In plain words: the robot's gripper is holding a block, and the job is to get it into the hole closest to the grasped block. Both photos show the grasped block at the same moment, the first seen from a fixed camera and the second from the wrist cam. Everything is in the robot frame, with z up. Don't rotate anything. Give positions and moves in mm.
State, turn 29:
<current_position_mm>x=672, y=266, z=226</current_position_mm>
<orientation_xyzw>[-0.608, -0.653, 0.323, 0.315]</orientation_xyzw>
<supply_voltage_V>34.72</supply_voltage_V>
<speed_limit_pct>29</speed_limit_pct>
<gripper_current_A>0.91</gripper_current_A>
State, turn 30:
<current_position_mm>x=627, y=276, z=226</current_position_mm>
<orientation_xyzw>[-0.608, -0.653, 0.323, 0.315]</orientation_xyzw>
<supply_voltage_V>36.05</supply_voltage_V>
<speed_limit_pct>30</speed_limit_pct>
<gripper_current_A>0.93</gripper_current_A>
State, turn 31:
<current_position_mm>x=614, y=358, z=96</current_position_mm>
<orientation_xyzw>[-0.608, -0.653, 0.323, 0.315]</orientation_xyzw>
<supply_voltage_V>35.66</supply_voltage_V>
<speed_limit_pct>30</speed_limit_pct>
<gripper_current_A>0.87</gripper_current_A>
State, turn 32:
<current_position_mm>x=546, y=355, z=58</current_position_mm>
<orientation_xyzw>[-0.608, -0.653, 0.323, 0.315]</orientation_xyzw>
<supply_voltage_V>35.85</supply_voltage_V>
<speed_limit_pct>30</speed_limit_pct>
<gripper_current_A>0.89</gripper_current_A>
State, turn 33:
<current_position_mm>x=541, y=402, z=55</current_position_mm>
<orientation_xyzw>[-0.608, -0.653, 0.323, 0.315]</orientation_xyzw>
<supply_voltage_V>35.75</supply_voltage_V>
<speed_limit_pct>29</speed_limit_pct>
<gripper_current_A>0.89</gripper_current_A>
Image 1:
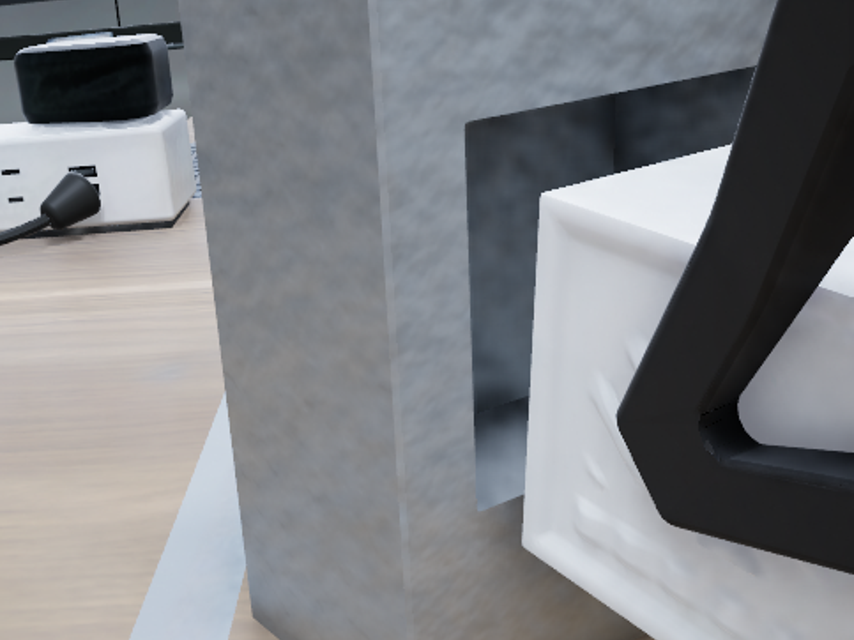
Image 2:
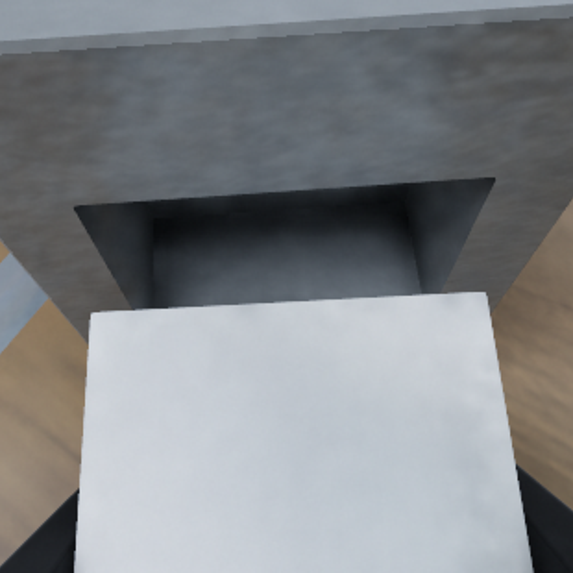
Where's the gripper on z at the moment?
55 mm
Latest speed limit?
29%
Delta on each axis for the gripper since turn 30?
x=-86, y=126, z=-171
